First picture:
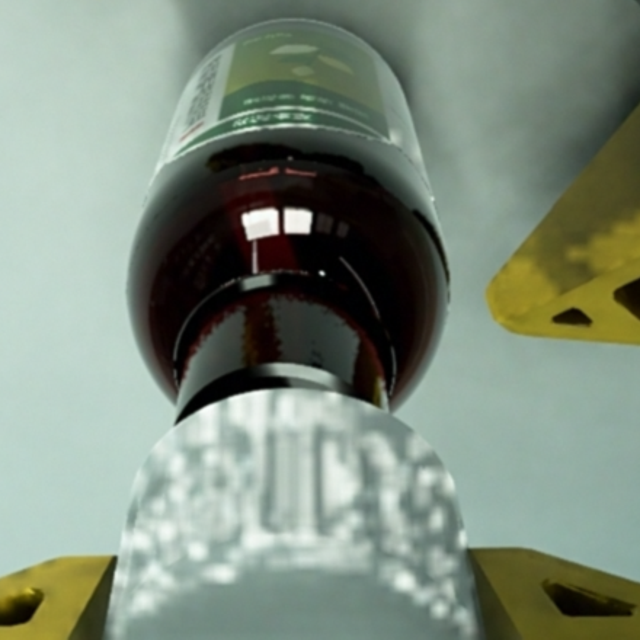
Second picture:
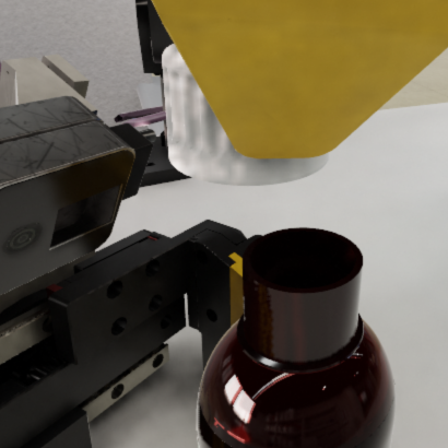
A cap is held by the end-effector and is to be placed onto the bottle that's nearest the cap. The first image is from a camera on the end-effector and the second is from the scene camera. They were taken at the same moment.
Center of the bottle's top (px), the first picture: (280, 459)
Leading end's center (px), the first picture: (293, 527)
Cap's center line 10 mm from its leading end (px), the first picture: (292, 610)
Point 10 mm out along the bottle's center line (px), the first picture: (278, 517)
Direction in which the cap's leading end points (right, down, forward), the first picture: [0.05, -0.41, 0.91]
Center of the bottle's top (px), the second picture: (303, 257)
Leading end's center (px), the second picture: (251, 153)
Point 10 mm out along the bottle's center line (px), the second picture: (305, 216)
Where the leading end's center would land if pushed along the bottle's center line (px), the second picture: (253, 256)
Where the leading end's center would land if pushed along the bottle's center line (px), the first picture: (295, 381)

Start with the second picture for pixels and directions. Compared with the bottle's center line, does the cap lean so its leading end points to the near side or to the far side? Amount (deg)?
1° to the near side

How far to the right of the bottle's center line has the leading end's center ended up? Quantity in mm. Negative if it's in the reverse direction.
-11
